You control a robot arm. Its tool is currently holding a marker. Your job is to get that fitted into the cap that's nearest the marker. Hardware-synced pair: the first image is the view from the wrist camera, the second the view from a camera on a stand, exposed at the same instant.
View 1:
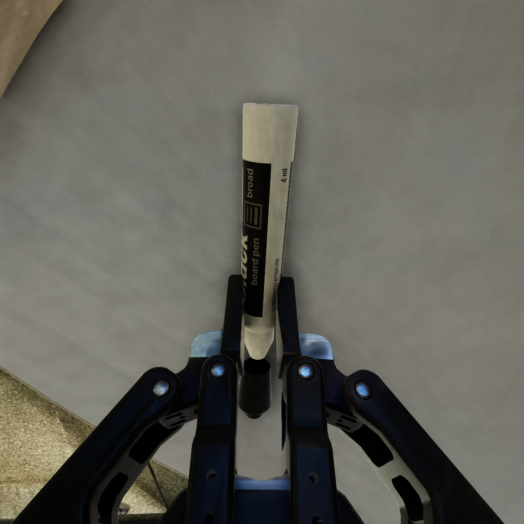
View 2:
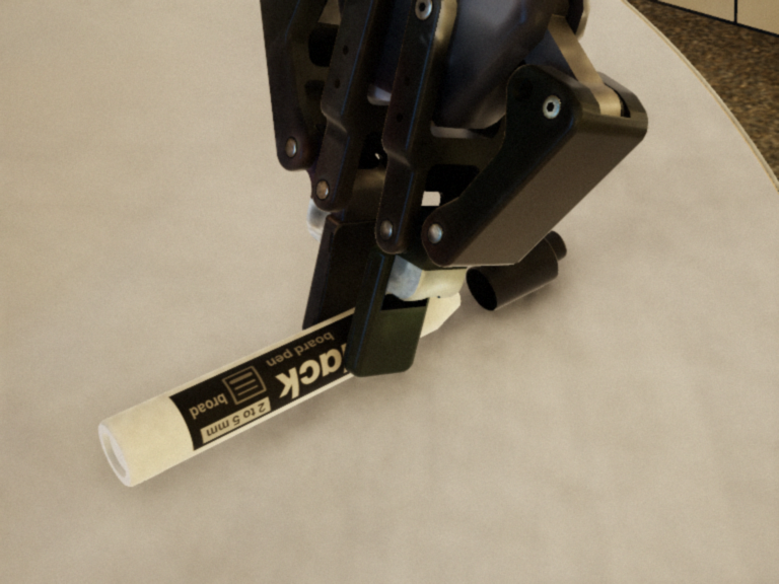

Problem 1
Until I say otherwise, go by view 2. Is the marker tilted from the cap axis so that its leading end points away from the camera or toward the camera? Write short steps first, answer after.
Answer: If it were straight, the marker would be seen about 65° from end-on
It's seen about 60° from end-on
Its tail end leans 65 - 60 = 5° toward the camera, so its leading end points away from the camera
=> away
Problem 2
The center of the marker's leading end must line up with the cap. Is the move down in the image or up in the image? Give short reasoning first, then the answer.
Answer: Leading end at (452, 294), cap at (482, 289)
Gap along the axis ≈ 10.8 mm
Pushed straight in, it lands at (480, 277)
Its miss has a component of 10.5 px up in the image
Scale that way ≈ 3.33 px/mm
Offset = 10.5 / 3.33 = 3.2 mm
=> down
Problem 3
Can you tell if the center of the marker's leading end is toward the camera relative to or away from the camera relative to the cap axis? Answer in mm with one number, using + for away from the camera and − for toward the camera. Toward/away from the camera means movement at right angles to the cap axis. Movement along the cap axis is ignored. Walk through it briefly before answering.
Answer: View 2: leading end at (452, 294), cap at (482, 289)
View 1: leading end at (257, 353), cap at (256, 366)
Let g be the gap along the axis, d the offset away from view 2's camera, and s the offset downward in view 2
s ≈ -3.1 mm
In view 2 it looks 8.4 mm out along the axis: 0.89 g + 0.45 d = 8.4
In view 1 it looks 0.3 mm across the axis (right is positive): 0.7 d - 0.71 s = 0.3
Solving: g = 10.8 mm, d = -2.7 mm
=> -2.7
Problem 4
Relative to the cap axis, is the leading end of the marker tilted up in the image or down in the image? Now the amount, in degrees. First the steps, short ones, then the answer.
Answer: Leading end at (452, 294)
50 mm back along its center line: (311, 361)
If it were straight, that would be at (313, 378)
The difference has a component of 15.4 px up in the image
At about 3.6 px/mm, that's 15.4 / 3.6 = 4.3 mm
Its tail end leans asin(4.3 / 50) = 5° that way, so its leading end points down in the image
=> down, 5 degrees
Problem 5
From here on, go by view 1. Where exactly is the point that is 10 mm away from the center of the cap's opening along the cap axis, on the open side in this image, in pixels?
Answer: (257, 350)
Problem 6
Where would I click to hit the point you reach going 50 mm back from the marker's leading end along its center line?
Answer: (262, 263)
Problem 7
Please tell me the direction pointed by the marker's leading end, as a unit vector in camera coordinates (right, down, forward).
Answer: [-0.05, 0.89, 0.46]
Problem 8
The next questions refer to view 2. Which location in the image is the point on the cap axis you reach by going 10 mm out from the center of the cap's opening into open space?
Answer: (456, 304)
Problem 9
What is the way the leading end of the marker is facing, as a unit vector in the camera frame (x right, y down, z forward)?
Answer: [0.80, -0.37, 0.47]
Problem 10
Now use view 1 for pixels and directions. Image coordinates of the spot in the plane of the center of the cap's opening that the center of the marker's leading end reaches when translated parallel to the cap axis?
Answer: (256, 371)
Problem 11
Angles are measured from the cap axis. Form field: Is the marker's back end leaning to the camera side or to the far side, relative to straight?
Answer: The back end leans 7° to the camera side.
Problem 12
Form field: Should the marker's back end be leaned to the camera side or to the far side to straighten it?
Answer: The back end should be leaned 7° to the far side.
